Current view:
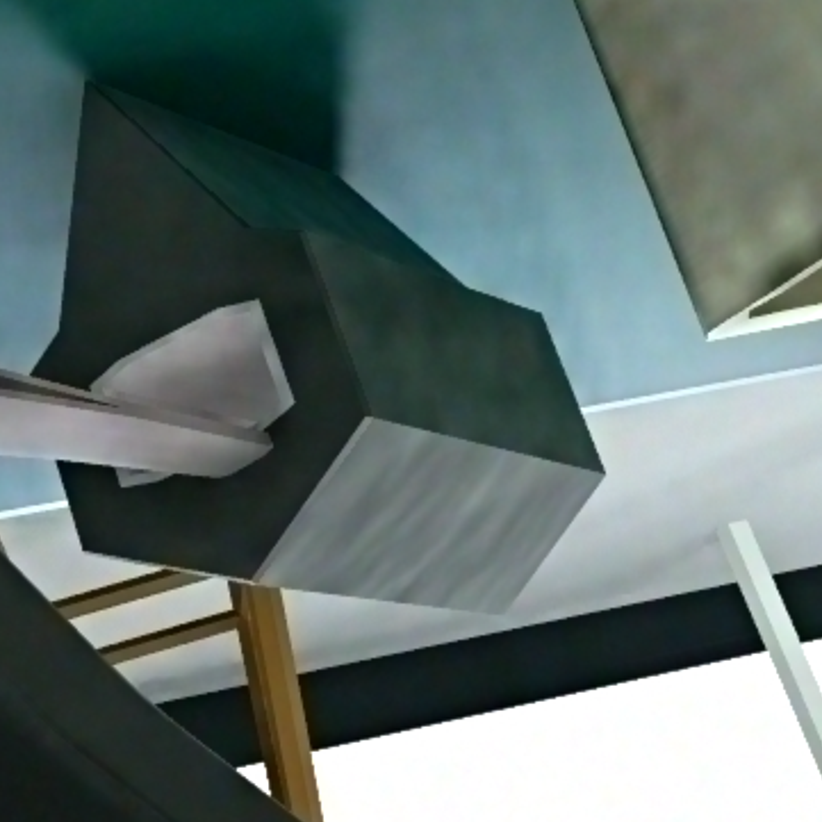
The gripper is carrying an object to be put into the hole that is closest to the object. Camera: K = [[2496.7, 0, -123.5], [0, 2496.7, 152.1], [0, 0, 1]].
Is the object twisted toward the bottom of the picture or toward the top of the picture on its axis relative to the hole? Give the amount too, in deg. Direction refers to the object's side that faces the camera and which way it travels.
2° up

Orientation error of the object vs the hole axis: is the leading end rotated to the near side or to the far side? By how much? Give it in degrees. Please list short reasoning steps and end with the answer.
If it were straight, the object would be seen about 31° from end-on
It's seen about 36° from end-on
Its tail end leans 36 - 31 = 5° to the far side, so its leading end points to the near side
Final answer: 5° to the near side

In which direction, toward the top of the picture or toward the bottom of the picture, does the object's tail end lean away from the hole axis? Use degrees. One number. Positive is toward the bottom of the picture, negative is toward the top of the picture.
+1

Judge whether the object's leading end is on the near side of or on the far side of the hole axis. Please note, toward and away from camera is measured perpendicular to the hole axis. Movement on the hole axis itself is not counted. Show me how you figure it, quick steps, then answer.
Leading end at [243, 455], hole at [189, 394]
Gap along the axis ≈ 0.3 mm
Pushed straight in, it lands at [245, 455]
Its miss has a component of 67.6 px to the near side
Scale that way ≈ 11.94 px/mm
Offset = 67.6 / 11.94 = 5.7 mm
Final answer: Near side

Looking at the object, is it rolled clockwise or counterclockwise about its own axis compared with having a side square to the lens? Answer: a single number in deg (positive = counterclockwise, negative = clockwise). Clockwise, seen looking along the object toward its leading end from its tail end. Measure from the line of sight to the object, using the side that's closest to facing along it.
+33

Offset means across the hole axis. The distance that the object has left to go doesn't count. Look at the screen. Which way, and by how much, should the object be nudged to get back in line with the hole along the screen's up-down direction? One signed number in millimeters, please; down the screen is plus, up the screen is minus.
-3.5 mm
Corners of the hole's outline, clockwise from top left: [99, 379], [246, 303], [284, 410], [132, 484]
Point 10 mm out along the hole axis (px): [114, 377]
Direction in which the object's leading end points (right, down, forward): [0.69, 0.18, 0.70]
